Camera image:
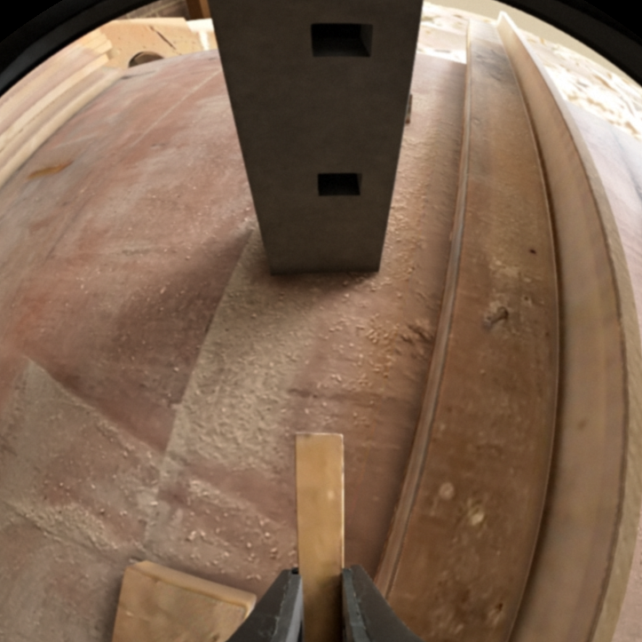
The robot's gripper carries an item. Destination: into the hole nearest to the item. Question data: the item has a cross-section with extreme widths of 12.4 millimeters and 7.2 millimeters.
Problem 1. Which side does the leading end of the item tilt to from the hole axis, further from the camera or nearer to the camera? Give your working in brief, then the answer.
If it were straight, the item would be seen about 77° from end-on
It's seen about 83° from end-on
Its rear end leans 83 - 77 = 6° further from the camera, so its leading end points nearer to the camera
Answer: Nearer

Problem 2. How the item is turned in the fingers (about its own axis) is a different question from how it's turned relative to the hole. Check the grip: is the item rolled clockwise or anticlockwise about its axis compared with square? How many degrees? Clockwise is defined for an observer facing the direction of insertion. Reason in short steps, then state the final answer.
Across its leading end, its midline runs from (295, 434) to (342, 433)
Square in the fingers, that would run from (295, 434) to (342, 433)
So it's rolled about 0°
Answer: 0°

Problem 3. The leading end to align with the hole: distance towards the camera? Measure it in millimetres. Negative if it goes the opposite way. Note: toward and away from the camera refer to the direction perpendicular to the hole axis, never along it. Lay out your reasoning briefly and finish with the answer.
Leading end at (318, 433), hole at (339, 184)
Gap along the axis ≈ 104.2 mm
Pushed straight in, it lands at (310, 179)
Its miss has a component of 6.4 px nearer to the camera
Scale that way ≈ 1.84 px/mm
Offset = 6.4 / 1.84 = 3.5 mm
Answer: -3.5

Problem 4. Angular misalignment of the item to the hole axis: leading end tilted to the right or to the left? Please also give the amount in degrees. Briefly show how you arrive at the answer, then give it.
Leading end at (318, 433)
50 mm back along its center line: (323, 617)
If it were straight, that would be at (325, 623)
The difference has a component of 3.4 px to the left
At about 3.76 px/mm, that's 3.4 / 3.76 = 0.9 mm
Its rear end leans asin(0.9 / 50) = 1° that way, so its leading end points to the right
Answer: Right, 1°
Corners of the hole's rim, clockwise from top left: (317, 173), (362, 173), (360, 195), (318, 196)
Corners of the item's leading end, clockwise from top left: (294, 432), (342, 431), (341, 434), (296, 435)
